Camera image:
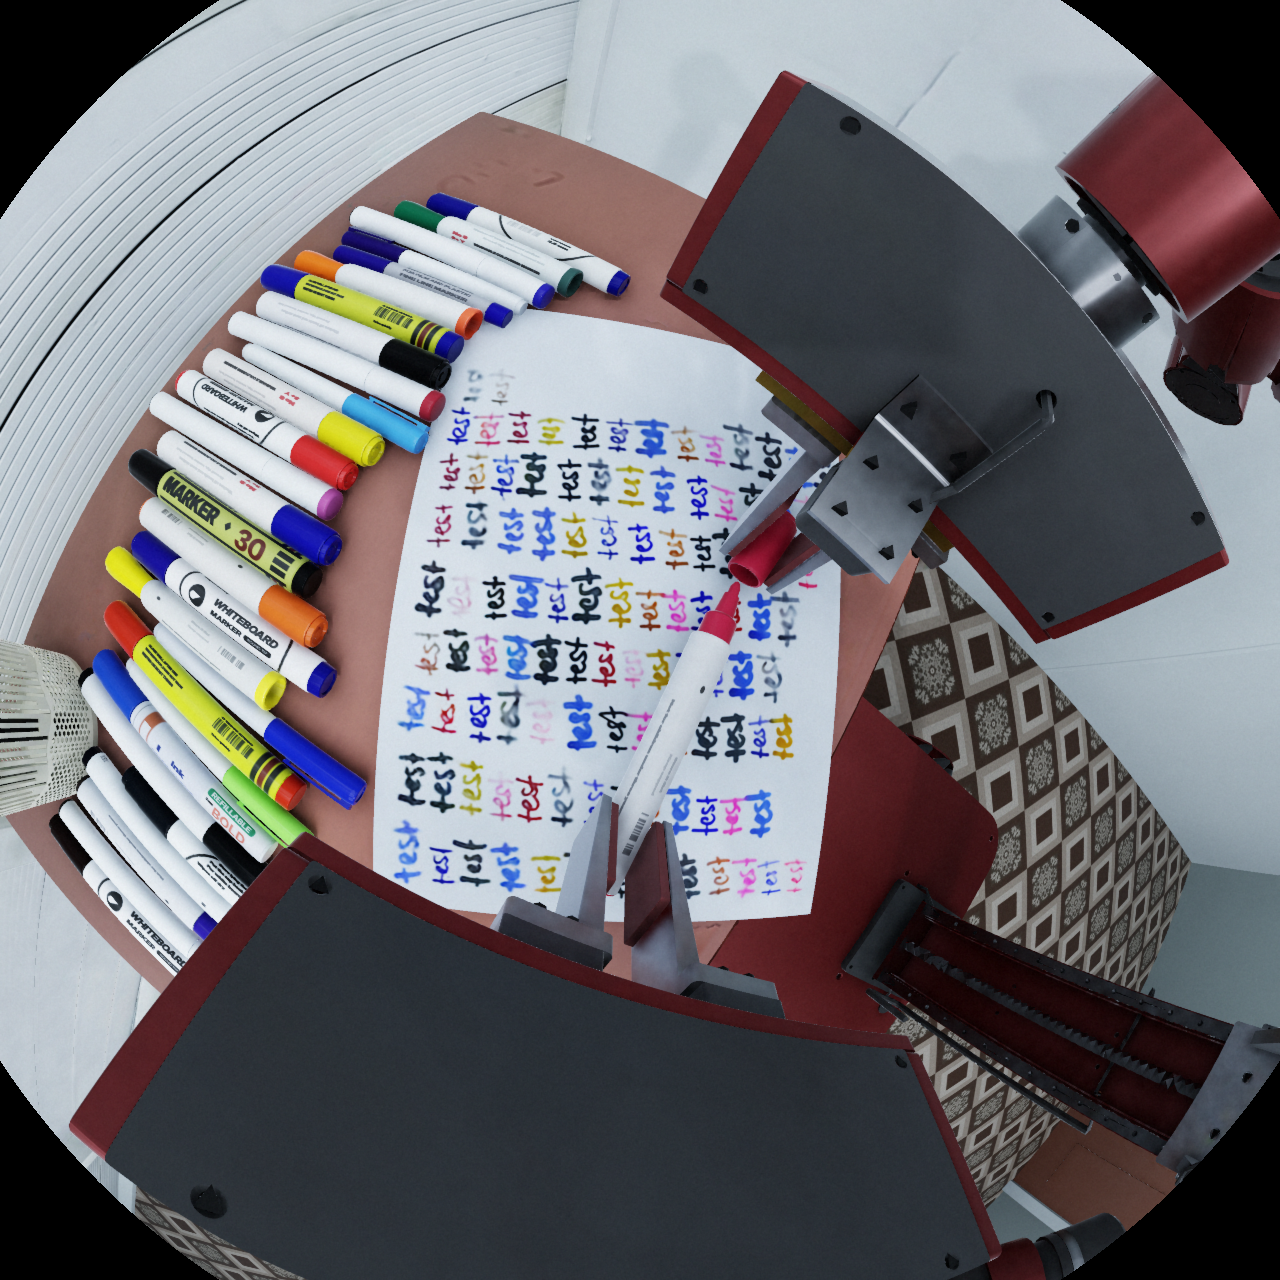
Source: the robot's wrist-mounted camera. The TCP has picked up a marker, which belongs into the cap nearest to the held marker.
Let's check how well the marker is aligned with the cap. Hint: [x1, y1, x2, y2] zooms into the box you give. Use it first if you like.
[650, 520, 790, 660]
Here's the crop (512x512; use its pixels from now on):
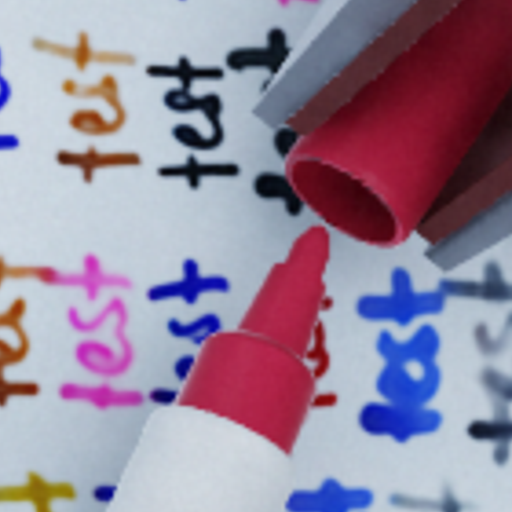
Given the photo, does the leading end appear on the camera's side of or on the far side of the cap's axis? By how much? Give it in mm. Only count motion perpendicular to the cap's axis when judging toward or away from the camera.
camera's side, 5 mm
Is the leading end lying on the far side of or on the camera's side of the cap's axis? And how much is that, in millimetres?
camera's side, 5 mm
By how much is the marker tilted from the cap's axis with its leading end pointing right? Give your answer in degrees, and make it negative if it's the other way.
-10.5
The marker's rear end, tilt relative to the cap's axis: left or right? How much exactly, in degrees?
right, 10.5°
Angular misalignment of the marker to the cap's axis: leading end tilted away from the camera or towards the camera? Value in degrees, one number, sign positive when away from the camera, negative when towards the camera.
1.0
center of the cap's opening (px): (343, 202)
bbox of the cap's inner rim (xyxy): [290, 160, 396, 242]
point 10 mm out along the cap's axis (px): (295, 270)
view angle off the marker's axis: 66.8°
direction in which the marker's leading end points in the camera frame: [0.43, -0.88, 0.22]
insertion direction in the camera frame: [0.59, -0.79, 0.19]
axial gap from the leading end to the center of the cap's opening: 6 mm
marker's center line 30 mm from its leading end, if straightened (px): (167, 443)
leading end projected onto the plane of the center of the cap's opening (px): (350, 185)
